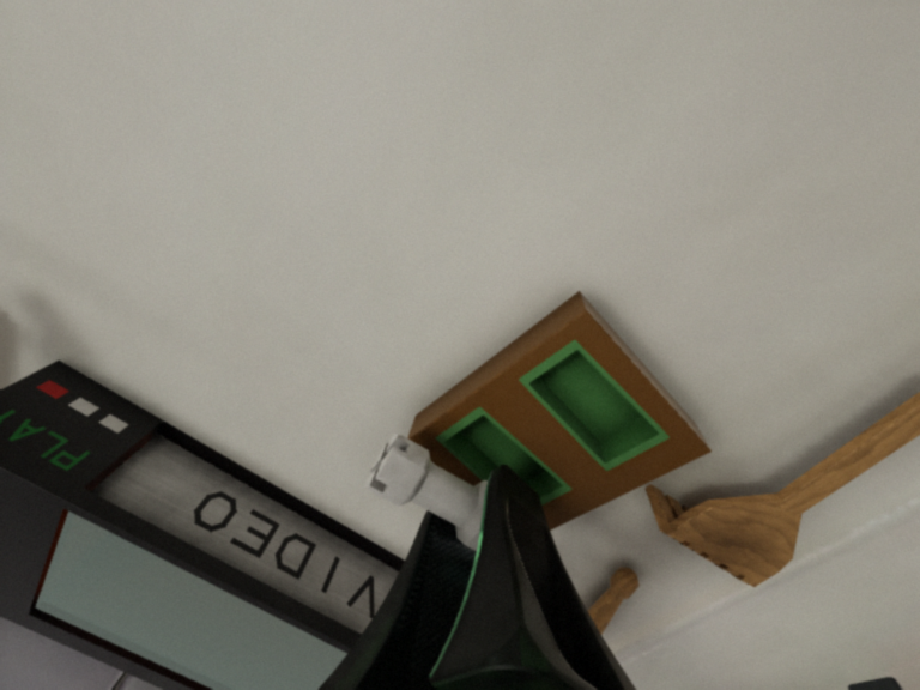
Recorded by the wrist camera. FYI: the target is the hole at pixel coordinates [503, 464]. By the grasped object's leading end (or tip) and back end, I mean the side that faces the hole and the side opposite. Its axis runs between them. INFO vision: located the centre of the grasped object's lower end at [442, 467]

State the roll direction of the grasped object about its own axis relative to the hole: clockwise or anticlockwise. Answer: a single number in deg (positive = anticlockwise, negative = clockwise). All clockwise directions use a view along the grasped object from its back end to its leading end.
13
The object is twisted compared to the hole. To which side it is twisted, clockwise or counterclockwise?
Counterclockwise
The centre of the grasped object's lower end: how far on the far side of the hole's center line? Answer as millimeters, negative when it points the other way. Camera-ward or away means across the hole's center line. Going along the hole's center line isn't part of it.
-6.1
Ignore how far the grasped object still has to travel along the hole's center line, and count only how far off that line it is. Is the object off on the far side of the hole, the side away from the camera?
No
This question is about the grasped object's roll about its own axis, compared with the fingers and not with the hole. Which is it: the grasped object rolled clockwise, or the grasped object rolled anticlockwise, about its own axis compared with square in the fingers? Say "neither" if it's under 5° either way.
anticlockwise
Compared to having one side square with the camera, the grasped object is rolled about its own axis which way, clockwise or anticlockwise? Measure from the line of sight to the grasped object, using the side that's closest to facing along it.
clockwise
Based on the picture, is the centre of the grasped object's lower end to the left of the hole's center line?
yes
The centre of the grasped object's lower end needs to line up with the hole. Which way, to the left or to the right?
right
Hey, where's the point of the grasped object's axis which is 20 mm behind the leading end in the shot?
[433, 511]
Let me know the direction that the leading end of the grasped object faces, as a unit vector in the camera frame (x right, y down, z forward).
[0.12, -0.48, 0.87]
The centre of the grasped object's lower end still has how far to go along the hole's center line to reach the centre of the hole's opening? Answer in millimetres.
12.5 mm
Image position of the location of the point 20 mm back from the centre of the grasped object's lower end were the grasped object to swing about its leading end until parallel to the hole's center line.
[432, 511]
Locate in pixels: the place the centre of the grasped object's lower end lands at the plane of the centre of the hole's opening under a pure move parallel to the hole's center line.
[448, 444]
